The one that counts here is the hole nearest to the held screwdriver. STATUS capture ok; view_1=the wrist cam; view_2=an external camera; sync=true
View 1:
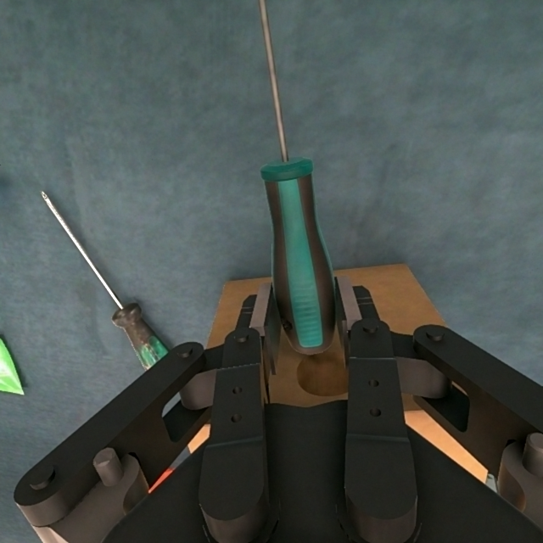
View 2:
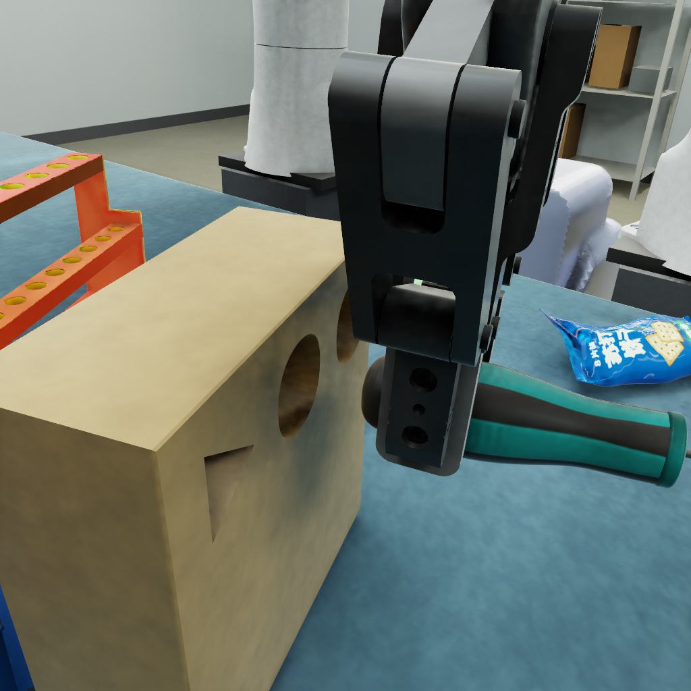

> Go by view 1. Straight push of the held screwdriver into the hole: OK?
No. Tilt the held screwdriver's rear end 2° right, pivoting on its leading end. Move the held screwdriver 6 mm right. Then guide it straight in.
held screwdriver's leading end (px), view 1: [312, 344]
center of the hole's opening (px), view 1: [327, 372]
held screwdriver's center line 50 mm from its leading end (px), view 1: [297, 243]
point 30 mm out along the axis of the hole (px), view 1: [322, 320]
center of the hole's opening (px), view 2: [300, 386]
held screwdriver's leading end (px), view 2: [366, 387]
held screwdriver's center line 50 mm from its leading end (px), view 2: [550, 425]
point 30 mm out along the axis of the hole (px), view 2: [402, 409]
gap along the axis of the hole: 18 mm
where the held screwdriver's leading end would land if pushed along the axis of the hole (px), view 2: [308, 374]
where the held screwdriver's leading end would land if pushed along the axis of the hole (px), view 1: [315, 374]
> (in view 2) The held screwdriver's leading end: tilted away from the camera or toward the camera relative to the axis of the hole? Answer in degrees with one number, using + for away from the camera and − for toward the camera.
-2
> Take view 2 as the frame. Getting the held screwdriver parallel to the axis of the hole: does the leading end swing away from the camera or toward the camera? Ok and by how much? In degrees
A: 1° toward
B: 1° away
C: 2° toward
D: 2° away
D
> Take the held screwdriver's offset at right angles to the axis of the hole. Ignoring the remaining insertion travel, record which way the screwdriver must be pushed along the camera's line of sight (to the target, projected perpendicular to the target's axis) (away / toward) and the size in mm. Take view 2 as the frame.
Toward, 4 mm
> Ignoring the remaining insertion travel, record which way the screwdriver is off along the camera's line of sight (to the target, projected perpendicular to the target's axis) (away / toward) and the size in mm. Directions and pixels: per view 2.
Away, 4 mm
